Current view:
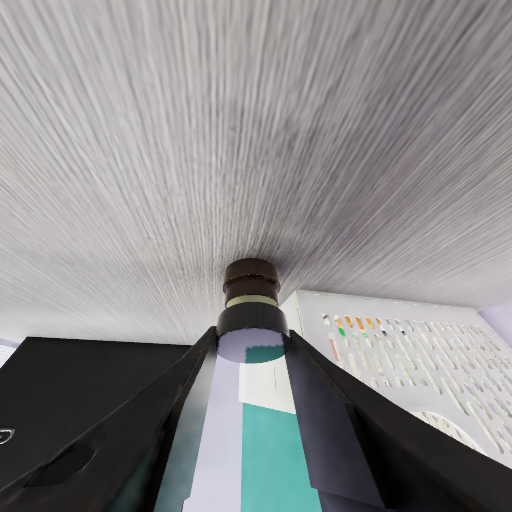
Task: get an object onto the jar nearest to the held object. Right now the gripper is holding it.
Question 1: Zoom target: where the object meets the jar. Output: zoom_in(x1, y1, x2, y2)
zoom_in(190, 250, 310, 370)
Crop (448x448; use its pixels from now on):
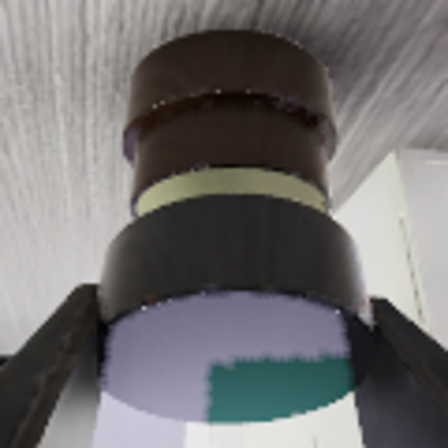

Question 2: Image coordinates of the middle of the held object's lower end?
[232, 272]

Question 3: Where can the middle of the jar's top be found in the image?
[231, 212]

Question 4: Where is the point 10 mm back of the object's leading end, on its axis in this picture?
[233, 330]

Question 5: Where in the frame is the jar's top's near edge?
[230, 164]

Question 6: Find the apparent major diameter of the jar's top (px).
204

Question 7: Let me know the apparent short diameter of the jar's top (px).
84

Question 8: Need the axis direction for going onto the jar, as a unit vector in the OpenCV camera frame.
[-0.03, -0.76, 0.65]

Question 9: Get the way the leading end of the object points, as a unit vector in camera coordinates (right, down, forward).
[-0.03, -0.59, 0.80]

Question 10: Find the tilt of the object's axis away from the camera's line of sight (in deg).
59

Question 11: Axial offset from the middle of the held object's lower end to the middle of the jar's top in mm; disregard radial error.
13.3 mm

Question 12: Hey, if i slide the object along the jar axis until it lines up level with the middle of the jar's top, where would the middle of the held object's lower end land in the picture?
[232, 200]

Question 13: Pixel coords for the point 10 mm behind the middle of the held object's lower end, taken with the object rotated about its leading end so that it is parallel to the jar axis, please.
[233, 335]

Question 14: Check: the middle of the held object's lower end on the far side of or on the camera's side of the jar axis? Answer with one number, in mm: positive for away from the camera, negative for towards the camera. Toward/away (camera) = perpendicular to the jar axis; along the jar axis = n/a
-5.4

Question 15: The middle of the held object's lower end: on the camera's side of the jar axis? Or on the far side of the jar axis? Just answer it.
camera's side

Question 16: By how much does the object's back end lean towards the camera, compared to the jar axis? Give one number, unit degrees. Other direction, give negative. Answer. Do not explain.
13

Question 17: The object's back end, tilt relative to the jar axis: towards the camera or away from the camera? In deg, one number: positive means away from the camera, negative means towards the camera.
-13

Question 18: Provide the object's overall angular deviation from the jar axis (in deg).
13
